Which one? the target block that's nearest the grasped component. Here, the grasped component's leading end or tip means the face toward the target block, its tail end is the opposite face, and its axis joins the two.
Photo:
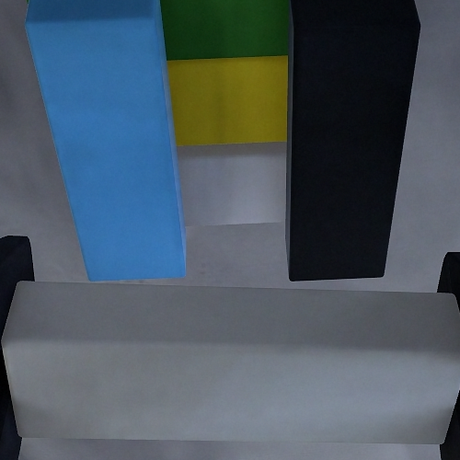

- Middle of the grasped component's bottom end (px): [237, 335]
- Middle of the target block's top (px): [229, 104]
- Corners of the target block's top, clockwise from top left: [165, 60], [289, 57], [287, 144], [175, 148]
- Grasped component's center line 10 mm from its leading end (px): [237, 396]
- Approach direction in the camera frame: [-0.06, -0.78, 0.62]
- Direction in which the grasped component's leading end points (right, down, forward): [-0.03, -0.66, 0.75]
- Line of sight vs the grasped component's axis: 44.2 degrees
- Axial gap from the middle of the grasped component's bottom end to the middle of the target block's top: 42.3 mm
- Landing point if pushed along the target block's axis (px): [227, 106]
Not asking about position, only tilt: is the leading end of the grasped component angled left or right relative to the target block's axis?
Right
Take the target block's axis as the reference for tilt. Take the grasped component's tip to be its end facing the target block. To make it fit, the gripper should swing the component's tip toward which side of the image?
Left
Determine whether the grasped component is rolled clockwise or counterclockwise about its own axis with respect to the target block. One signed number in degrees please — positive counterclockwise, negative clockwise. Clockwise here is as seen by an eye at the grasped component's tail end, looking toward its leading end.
-3.8
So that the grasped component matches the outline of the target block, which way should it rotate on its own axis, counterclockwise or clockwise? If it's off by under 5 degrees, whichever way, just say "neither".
neither
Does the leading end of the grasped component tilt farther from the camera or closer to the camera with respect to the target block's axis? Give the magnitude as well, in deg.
10.1 degrees farther
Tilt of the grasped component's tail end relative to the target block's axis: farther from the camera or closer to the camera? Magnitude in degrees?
10.1 degrees closer
